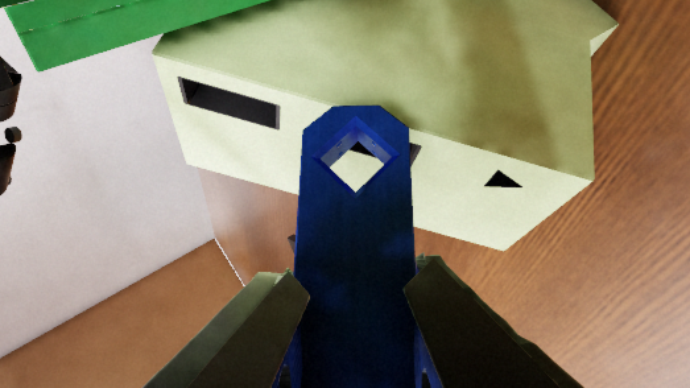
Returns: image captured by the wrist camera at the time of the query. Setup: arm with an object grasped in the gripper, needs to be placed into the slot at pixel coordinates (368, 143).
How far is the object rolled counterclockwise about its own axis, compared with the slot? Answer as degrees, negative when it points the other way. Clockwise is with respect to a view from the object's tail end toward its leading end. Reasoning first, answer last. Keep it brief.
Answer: Across its leading end, its midline runs from [325, 116] to [388, 115]
Matched to the slot, that would run from [325, 113] to [388, 117]
So it's rolled about 10° counterclockwise
Final answer: 10
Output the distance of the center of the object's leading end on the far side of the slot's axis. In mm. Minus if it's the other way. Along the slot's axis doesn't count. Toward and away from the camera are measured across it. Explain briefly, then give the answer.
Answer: Leading end at [357, 115], slot at [368, 143]
Gap along the axis ≈ 2.2 mm
Pushed straight in, it lands at [360, 106]
Its miss has a component of 33.7 px towards the camera
Scale that way ≈ 2.7 px/mm
Offset = 33.7 / 2.7 = 12.5 mm
Final answer: -12.5
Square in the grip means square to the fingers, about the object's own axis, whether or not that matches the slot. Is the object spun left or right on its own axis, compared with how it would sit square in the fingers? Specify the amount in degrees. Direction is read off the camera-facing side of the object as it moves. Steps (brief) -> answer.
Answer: Across its leading end, its midline runs from [325, 116] to [388, 115]
Square in the fingers, that would run from [325, 115] to [388, 115]
So it's rolled about 2° left
Final answer: left, 2°
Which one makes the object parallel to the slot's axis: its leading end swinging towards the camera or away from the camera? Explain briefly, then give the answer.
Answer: If it were straight, the object would be seen about 58° from end-on
It's seen about 63° from end-on
Its tail end leans 63 - 58 = 5° away from the camera, so its leading end points towards the camera
Final answer: away
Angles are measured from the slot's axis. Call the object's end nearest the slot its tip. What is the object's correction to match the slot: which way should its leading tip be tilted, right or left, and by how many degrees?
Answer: Right, 14 degrees
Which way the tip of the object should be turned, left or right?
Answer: It should be turned to the right.
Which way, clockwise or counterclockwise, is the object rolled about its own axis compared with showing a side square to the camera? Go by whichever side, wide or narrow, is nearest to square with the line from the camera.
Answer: counterclockwise
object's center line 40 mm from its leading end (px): [355, 365]
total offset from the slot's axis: 13.0 mm
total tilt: 15°
